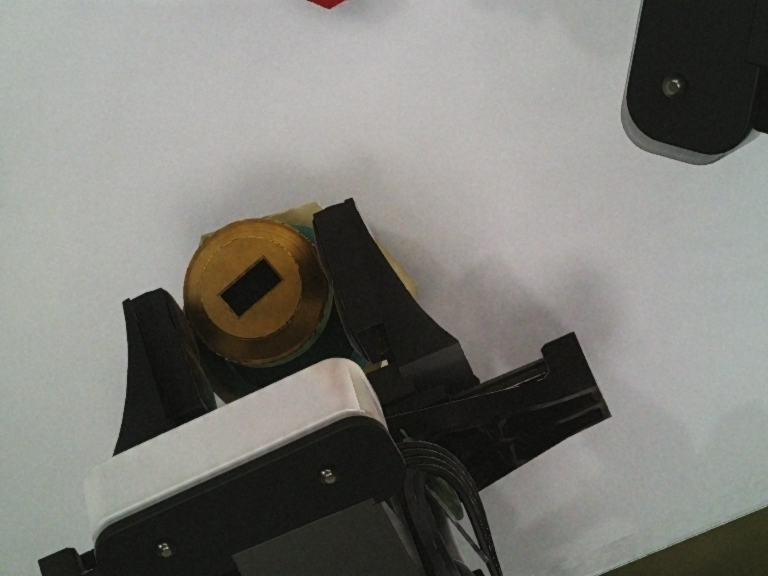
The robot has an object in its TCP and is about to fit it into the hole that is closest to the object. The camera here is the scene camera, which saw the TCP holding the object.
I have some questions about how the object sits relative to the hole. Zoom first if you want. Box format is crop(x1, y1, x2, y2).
crop(120, 170, 430, 480)
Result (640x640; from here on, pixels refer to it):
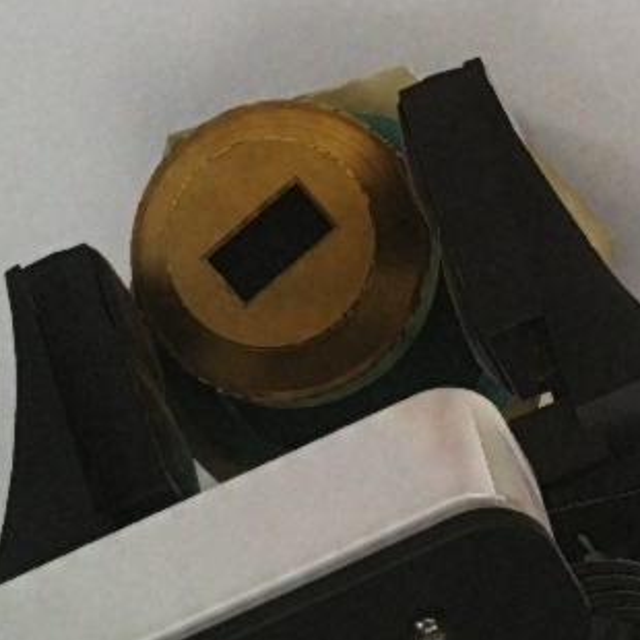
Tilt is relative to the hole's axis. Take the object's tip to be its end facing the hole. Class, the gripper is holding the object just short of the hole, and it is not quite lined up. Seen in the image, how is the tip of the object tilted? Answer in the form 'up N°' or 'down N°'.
down 3.7°
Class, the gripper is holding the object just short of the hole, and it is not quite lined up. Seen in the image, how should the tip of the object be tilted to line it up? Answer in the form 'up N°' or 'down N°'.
up 3.7°
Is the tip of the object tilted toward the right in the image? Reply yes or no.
yes
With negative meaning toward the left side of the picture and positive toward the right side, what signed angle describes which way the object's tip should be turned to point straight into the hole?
-2.1°
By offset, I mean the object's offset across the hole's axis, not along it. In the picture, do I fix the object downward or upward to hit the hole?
Fix it downward in the picture.
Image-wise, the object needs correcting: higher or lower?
Lower
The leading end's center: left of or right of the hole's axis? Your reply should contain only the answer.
left
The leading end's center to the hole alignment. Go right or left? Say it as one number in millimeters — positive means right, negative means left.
7.2
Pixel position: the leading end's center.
[290, 258]
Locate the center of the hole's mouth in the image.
[343, 305]
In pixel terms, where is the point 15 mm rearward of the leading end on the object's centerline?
[272, 244]
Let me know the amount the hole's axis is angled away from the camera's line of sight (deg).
8.2°
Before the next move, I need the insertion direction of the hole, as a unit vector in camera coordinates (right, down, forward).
[0.10, 0.07, 0.99]
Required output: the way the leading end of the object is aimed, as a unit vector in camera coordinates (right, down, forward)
[0.13, 0.13, 0.98]
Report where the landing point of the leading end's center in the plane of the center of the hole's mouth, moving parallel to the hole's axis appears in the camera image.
[293, 259]
